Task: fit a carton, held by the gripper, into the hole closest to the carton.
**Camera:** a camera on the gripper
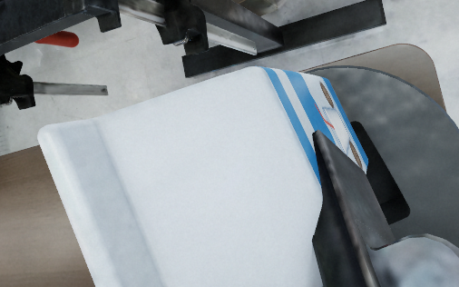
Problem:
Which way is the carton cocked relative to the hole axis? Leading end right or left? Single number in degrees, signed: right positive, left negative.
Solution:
-1

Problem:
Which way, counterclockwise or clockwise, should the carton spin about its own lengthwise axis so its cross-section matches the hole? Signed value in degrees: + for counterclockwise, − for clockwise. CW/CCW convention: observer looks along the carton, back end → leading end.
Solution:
4

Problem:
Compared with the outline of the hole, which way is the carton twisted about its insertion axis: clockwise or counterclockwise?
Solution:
It's twisted clockwise.

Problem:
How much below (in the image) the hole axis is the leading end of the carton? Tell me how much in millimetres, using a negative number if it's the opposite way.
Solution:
-21

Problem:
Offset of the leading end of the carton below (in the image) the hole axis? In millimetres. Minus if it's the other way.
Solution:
-21

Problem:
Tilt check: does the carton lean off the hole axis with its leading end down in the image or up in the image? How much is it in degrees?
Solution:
Up, 1°

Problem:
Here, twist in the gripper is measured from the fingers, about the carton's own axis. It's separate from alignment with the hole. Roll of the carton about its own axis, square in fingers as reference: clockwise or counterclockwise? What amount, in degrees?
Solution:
Clockwise, 8°
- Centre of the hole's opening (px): [338, 186]
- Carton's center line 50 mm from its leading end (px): [265, 164]
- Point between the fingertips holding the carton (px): [258, 193]
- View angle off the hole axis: 18°
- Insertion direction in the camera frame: [0.35, -0.04, 0.93]
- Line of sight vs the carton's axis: 16°
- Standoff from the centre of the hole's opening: 3 mm
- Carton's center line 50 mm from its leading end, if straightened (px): [263, 161]
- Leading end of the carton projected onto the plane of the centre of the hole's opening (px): [309, 137]
